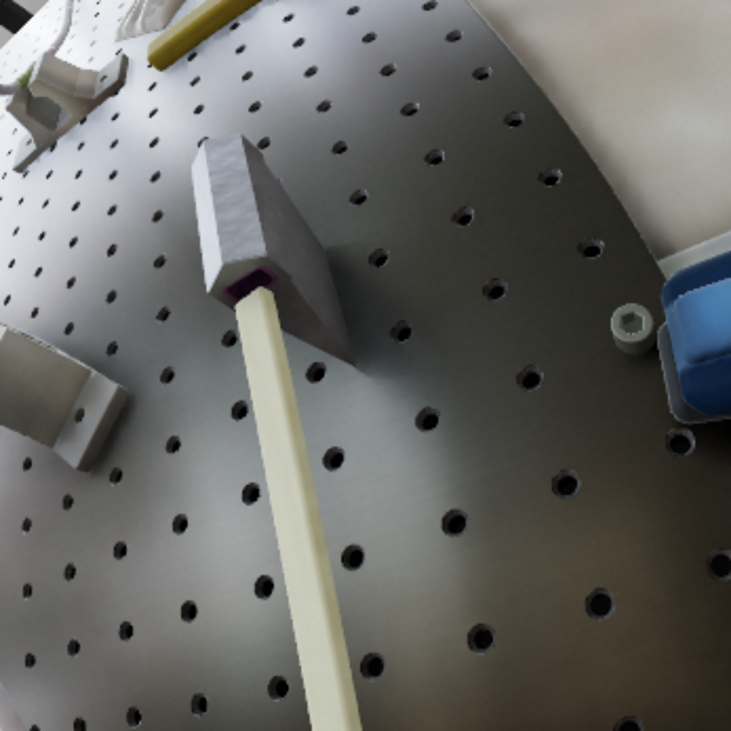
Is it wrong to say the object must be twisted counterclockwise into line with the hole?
Yes
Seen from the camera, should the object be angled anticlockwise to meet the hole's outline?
No
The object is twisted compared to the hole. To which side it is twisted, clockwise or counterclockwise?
Counterclockwise
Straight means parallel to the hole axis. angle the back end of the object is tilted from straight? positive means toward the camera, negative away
-5°
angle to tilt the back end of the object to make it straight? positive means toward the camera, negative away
+5°
